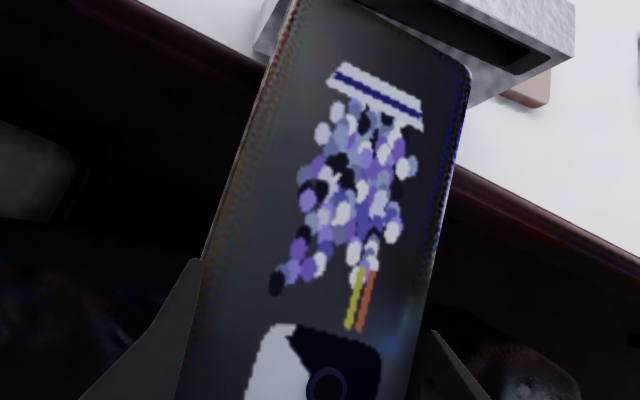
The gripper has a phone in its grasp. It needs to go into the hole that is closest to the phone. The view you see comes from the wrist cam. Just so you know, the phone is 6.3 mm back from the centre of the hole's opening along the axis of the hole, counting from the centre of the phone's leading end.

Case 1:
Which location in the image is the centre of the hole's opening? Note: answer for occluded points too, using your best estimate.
[437, 21]
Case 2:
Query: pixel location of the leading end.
[390, 29]
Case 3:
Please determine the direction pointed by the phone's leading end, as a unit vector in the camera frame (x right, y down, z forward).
[0.27, -0.93, 0.25]
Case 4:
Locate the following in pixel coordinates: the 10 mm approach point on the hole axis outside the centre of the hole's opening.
[435, 44]
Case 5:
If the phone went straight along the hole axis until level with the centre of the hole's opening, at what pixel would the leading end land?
[392, 15]
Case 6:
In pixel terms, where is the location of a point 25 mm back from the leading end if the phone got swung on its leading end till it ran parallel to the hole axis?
[381, 89]
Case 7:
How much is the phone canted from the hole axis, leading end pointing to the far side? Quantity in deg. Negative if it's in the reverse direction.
1
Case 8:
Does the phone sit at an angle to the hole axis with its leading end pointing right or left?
right
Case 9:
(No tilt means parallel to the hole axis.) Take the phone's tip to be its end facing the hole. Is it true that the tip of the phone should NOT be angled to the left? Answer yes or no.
no
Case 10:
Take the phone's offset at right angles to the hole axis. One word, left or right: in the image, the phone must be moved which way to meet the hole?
right
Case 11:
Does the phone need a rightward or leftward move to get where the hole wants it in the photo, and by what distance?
Rightward, 17 mm
